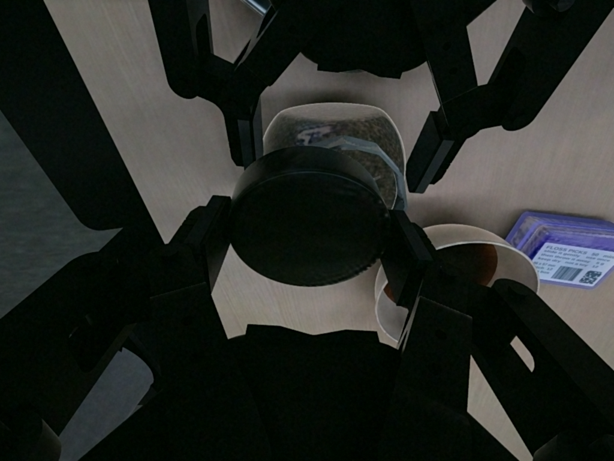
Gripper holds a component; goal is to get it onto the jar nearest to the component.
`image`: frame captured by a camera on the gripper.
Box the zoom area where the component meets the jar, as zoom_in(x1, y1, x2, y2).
zoom_in(160, 0, 500, 340)
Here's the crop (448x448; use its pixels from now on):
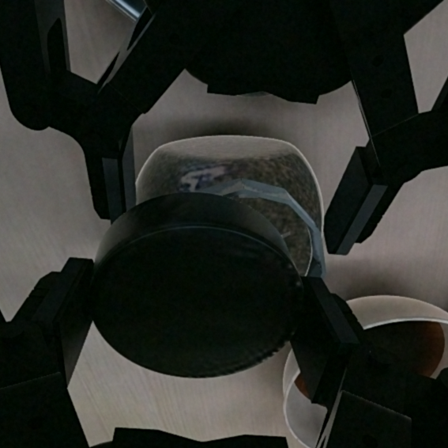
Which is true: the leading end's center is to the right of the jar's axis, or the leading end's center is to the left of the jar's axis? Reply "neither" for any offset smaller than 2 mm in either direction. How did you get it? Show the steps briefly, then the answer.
Leading end at (192,281), jar at (241,273)
Gap along the axis ≈ 7.8 mm
Pushed straight on, it lands at (193,271)
Its miss has a component of 47.4 px left
Scale that way ≈ 2.74 px/mm
Offset = 47.4 / 2.74 = 17.3 mm
Answer: left
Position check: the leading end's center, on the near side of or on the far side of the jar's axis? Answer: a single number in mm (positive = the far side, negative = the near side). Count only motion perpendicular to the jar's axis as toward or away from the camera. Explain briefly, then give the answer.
Leading end at (192,281), jar at (241,273)
Gap along the axis ≈ 7.8 mm
Pushed straight on, it lands at (193,271)
Its miss has a component of 6.0 px to the near side
Scale that way ≈ 2.41 px/mm
Offset = 6.0 / 2.41 = 2.5 mm
Answer: -2.5
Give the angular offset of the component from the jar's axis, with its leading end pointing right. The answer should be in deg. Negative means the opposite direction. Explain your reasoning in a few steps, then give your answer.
Leading end at (192,281)
10 mm back along its center line: (192,301)
If it were straight, that would be at (192,297)
The difference has a component of 0.3 px left
At about 3.05 px/mm, that's 0.3 / 3.05 = 0.1 mm
Its rear end leans asin(0.1 / 10) = 1° that way, so its leading end points right
Answer: 1
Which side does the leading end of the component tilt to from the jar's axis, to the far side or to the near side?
near side
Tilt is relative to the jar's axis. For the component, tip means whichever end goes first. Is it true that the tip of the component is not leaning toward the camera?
No
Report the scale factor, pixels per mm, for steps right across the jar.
2.8
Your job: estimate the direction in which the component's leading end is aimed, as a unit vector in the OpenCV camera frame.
[0.02, -0.68, 0.73]
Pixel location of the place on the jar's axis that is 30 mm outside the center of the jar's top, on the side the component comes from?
(249,322)
